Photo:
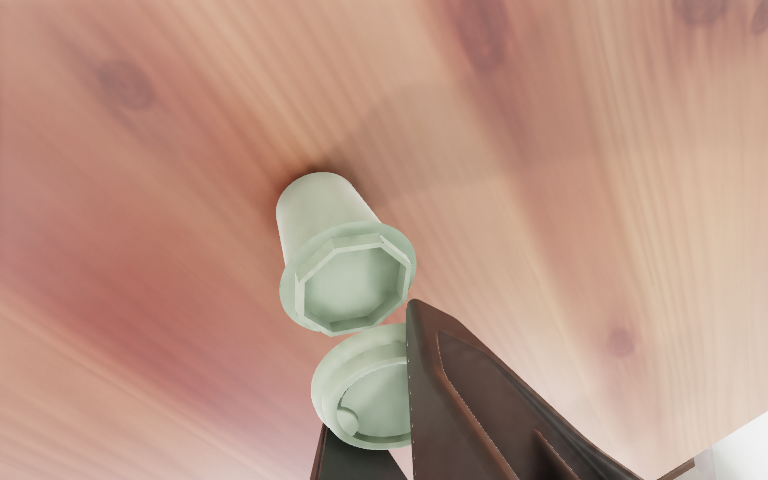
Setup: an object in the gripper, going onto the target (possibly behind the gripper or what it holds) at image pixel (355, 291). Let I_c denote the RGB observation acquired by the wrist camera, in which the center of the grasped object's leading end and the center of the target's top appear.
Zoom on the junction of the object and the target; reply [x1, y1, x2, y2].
[250, 160, 570, 480]
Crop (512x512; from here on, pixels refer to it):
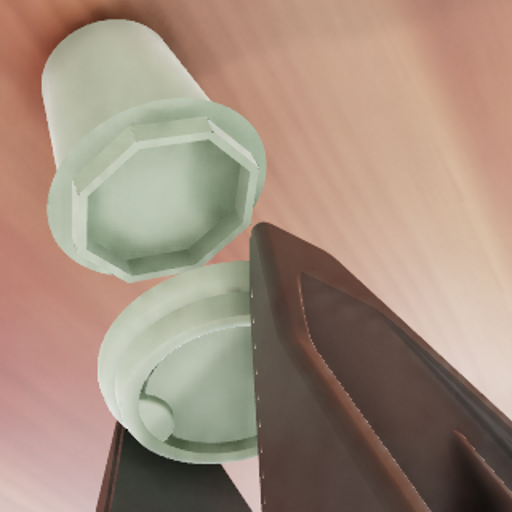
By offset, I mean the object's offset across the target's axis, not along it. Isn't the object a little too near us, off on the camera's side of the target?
No
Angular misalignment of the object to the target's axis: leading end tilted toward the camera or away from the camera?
Away
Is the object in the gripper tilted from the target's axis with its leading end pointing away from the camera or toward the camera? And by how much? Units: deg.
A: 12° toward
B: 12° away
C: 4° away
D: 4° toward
C
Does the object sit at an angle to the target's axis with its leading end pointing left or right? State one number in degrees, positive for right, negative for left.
+8
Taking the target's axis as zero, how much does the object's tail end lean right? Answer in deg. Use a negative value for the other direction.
-8
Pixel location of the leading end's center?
(225, 353)
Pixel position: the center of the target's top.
(168, 210)
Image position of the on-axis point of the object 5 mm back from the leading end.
(232, 381)
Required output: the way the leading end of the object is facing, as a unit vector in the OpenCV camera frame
[-0.17, -0.58, 0.80]
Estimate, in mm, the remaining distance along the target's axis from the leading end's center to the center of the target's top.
22 mm
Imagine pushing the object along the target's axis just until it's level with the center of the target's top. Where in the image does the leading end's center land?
(178, 248)
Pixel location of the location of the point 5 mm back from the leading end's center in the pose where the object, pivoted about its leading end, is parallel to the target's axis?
(237, 381)
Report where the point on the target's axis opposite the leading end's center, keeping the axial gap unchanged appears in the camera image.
(216, 315)
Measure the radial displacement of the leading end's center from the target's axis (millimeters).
9 mm
